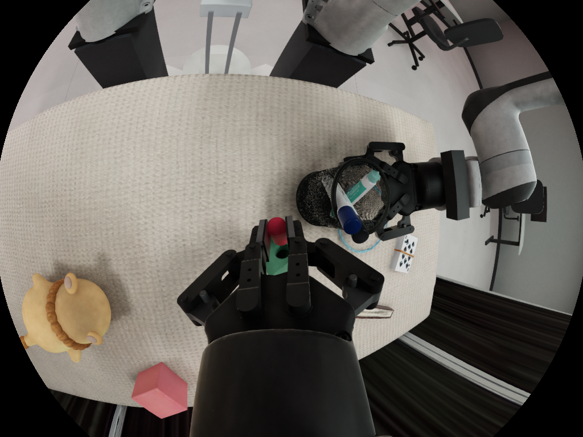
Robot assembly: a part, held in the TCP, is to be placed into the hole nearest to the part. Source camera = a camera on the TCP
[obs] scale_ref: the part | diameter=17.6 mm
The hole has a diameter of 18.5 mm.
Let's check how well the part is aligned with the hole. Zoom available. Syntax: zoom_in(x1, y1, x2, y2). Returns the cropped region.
zoom_in(230, 180, 330, 280)
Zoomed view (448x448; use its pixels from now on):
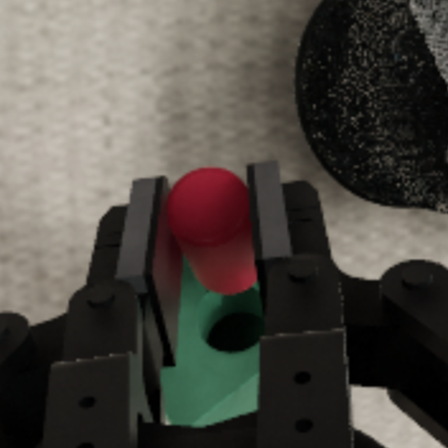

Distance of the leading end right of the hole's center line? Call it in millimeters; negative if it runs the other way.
2.9

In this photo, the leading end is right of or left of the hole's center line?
Right

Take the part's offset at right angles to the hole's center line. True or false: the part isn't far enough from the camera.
False

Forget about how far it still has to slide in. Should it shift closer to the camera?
Yes

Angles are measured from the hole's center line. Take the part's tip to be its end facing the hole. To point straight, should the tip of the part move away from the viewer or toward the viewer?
toward

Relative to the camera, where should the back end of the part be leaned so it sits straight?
Away from the camera
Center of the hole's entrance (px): (232, 317)
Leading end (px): (229, 260)
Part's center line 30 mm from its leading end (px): (210, 212)
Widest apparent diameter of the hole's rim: 75 px
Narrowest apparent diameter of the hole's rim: 70 px
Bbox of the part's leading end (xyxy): [193, 226, 266, 296]
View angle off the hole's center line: 21°
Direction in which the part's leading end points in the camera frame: [0.09, 0.42, 0.90]
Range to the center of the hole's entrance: 22.5 cm
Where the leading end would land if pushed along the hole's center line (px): (235, 282)
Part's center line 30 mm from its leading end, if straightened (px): (214, 201)
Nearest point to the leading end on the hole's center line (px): (226, 297)
